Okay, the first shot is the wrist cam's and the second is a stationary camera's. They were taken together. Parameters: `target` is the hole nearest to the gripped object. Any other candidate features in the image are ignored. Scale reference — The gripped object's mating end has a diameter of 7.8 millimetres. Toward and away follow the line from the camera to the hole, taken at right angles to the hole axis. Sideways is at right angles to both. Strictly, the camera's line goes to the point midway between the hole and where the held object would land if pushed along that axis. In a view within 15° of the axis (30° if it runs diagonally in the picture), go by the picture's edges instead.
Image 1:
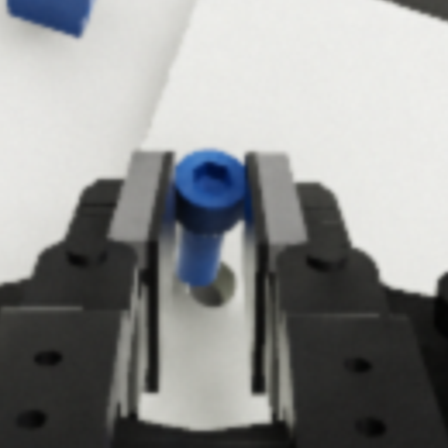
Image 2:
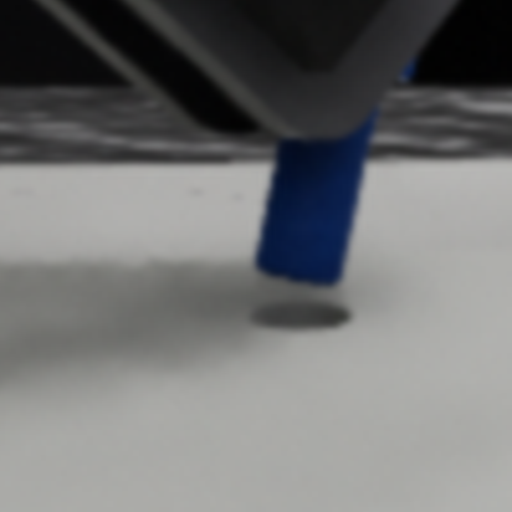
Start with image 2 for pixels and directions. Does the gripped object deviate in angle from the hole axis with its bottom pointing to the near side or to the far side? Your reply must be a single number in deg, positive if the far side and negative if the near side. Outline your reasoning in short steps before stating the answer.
If it were straight, the gripped object would be seen about 75° from end-on
It's seen about 84° from end-on
Its top leans 84 - 75 = 9° to the far side, so its bottom points to the near side
Answer: -9

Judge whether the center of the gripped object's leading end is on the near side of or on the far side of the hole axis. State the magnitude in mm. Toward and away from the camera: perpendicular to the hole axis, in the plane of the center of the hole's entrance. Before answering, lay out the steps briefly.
Image 2: bottom at [296, 277], hole at [298, 313]
Image 1: bottom at [196, 270], hole at [211, 282]
Let g be the gap along the axis, d the offset away from image 2's camera, and s the offset to the right in image 2
s ≈ -0.2 mm
In image 2 it looks 3.2 mm out along the axis: 0.96 g + 0.28 d = 3.2
In image 1 it looks -3.5 mm across the axis (right is positive): -1.0 d - 0.01 s = -3.5
Solving: g = 2.3 mm, d = 3.5 mm
Answer: 3.5 mm to the far side

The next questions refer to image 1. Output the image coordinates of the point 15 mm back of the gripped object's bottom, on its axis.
[204, 220]

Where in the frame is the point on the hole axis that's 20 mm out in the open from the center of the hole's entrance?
[232, 242]

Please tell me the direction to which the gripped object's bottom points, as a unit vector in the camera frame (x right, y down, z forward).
[-0.10, 0.70, 0.71]

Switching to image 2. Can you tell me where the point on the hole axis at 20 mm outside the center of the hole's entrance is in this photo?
[301, 81]

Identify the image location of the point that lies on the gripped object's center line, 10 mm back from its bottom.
[320, 165]

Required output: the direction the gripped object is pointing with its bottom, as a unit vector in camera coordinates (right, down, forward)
[-0.21, 0.97, 0.08]

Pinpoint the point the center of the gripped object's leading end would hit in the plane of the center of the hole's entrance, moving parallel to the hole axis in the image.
[296, 302]

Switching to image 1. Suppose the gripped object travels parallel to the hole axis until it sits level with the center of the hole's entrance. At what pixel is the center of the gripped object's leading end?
[194, 274]

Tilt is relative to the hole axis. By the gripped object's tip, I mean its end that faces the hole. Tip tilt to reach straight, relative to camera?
11° away from the camera.

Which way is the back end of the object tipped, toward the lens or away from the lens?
Away from the lens
